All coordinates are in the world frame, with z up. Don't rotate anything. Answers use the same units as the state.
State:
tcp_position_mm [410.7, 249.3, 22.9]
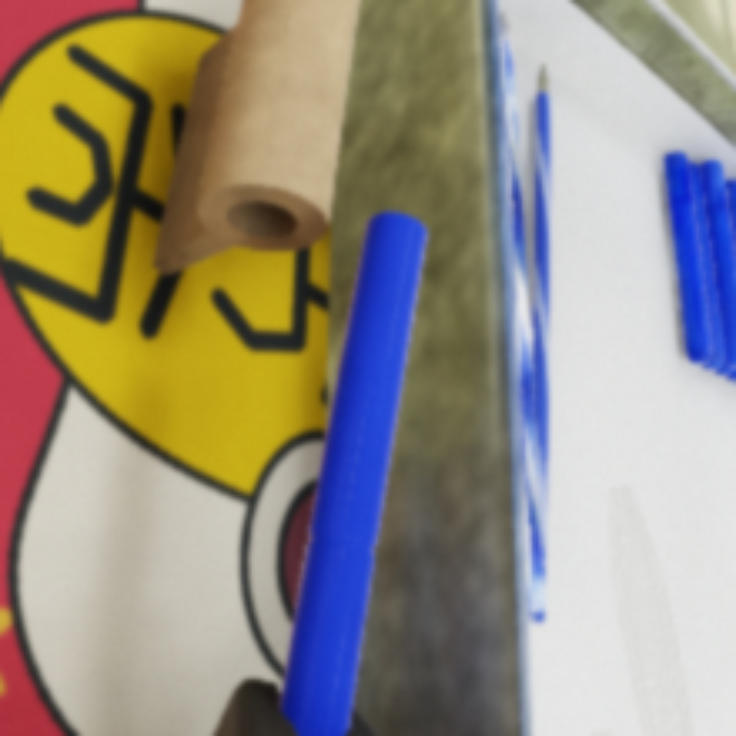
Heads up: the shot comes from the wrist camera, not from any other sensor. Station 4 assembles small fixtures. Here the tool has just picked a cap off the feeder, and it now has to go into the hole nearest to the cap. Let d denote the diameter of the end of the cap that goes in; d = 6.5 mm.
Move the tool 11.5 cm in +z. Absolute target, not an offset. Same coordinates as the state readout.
[410.7, 249.3, 137.9]
